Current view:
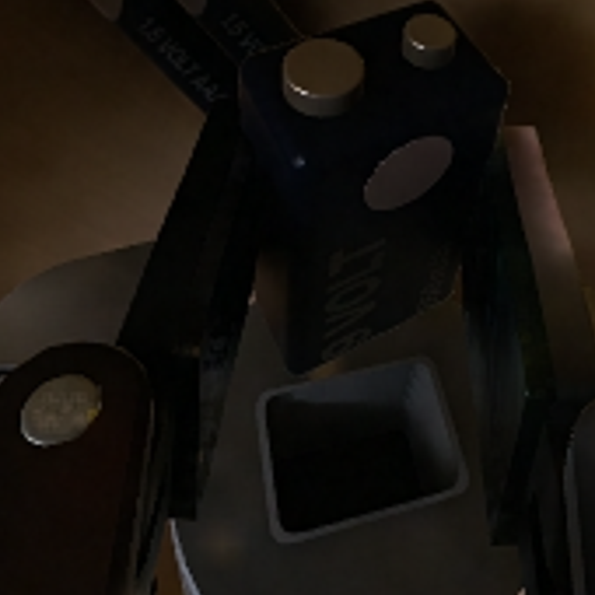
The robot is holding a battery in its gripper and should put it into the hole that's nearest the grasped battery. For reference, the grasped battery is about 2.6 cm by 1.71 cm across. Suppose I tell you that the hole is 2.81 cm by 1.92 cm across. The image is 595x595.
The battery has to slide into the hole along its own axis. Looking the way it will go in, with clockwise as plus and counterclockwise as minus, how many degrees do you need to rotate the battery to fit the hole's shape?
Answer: +14°
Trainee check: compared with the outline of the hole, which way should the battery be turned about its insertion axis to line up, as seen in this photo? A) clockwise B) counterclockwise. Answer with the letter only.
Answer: A
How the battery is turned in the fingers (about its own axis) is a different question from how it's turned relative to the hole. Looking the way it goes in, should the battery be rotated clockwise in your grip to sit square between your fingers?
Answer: Yes
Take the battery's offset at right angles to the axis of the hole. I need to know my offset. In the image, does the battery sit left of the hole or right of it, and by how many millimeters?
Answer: Left of it, 5.7 mm
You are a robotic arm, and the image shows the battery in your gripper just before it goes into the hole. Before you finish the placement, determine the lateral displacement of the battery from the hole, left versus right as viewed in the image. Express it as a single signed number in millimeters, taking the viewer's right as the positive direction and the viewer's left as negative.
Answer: -5.7 mm
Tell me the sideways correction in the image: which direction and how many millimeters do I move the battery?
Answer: Right, 5.7 mm
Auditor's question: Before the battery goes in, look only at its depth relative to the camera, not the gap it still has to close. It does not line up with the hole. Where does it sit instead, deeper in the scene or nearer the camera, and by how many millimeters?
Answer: Deeper in the scene, 8.1 mm
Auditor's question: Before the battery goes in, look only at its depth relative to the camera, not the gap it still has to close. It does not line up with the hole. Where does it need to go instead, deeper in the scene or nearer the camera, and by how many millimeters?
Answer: Nearer the camera, 8.1 mm
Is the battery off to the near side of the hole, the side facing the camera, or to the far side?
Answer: far
